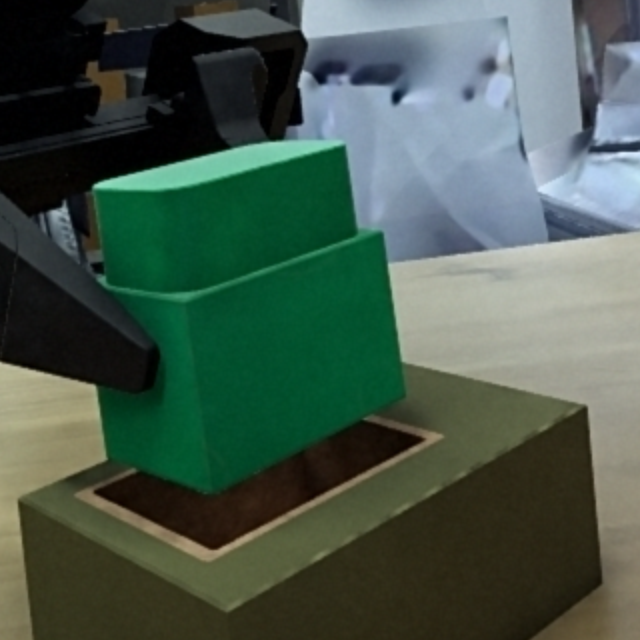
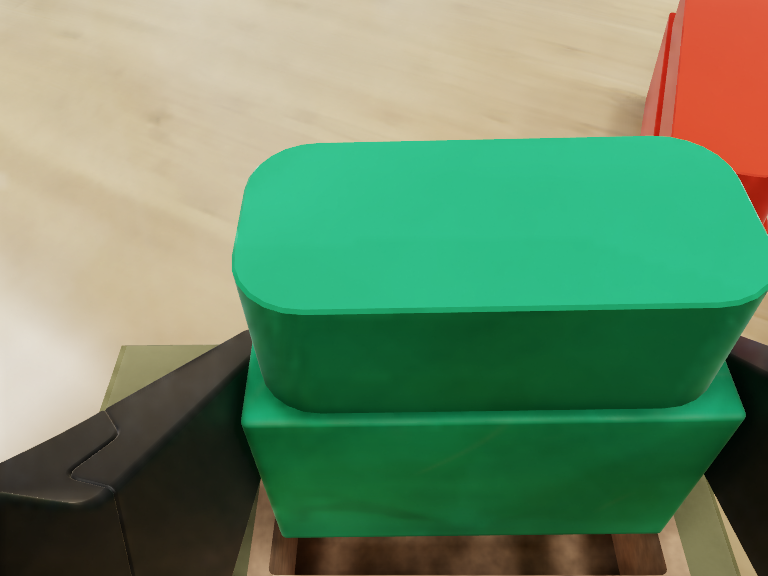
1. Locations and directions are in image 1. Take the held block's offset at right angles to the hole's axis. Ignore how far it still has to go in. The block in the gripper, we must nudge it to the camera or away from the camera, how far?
Away from the camera, 0.8 mm.
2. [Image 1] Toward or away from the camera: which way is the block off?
Toward the camera
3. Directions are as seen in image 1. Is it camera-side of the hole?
Yes.
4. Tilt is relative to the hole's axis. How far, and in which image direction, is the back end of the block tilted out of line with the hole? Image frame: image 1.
2° to the left
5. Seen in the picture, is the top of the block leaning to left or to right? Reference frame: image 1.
left
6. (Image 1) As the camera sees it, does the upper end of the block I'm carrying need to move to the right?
Yes
